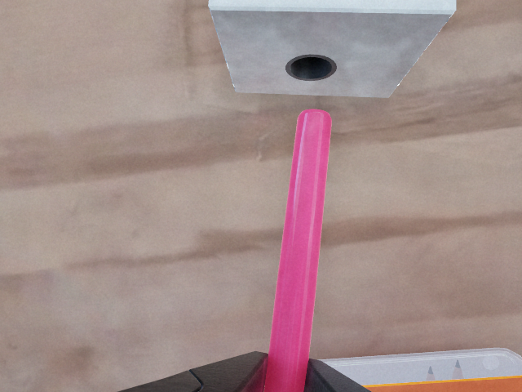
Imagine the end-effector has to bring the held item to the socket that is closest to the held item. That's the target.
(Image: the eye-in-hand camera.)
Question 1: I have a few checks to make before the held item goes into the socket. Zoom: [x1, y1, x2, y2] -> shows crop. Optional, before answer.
[210, 20, 440, 250]
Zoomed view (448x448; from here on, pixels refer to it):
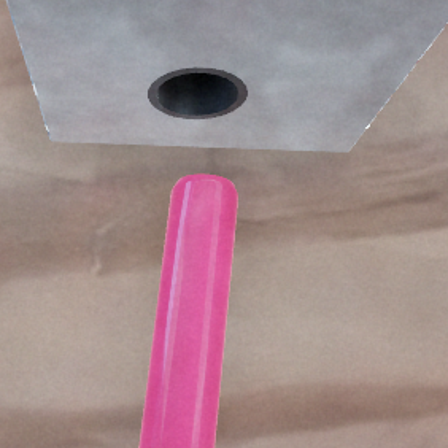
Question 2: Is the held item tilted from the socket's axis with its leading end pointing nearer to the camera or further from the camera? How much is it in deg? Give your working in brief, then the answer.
If it were straight, the held item would be seen about 68° from end-on
It's seen about 69° from end-on
Its rear end leans 69 - 68 = 1° further from the camera, so its leading end points nearer to the camera
Answer: 1° nearer
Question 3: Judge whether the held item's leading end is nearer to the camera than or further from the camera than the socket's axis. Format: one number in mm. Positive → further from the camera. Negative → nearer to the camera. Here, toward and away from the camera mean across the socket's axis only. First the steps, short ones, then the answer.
Leading end at (205, 184), socket at (197, 95)
Gap along the axis ≈ 14.1 mm
Pushed straight in, it lands at (209, 92)
Its miss has a component of 2.9 px nearer to the camera
Scale that way ≈ 3.58 px/mm
Offset = 2.9 / 3.58 = 0.8 mm
Answer: -0.8
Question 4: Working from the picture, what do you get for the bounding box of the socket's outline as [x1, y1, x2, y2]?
[156, 72, 238, 115]
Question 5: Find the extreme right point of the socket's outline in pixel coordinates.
(238, 95)
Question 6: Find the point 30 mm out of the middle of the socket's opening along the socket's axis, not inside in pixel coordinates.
(186, 294)
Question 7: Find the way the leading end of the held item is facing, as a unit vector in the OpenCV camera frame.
[0.12, -0.99, 0.10]
